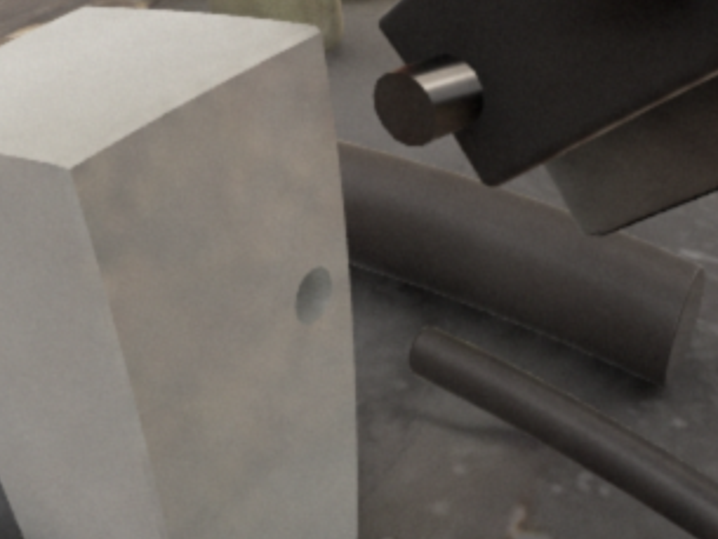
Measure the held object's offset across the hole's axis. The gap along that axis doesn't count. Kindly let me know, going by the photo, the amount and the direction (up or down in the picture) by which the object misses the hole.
Down, 0.8 mm

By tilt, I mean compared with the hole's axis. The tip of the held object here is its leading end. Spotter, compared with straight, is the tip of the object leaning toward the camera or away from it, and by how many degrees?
Away from the camera, 2°

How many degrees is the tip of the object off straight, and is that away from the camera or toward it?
2°, away from the camera

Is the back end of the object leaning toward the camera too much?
Yes

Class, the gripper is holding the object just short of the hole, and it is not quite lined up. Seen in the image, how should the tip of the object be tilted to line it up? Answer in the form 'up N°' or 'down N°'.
down 3°

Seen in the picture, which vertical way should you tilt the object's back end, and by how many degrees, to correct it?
Up, 3°

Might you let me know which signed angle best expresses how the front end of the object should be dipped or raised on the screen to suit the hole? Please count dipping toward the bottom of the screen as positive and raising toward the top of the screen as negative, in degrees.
+3°

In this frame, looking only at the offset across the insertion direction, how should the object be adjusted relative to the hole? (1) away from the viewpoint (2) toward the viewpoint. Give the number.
2
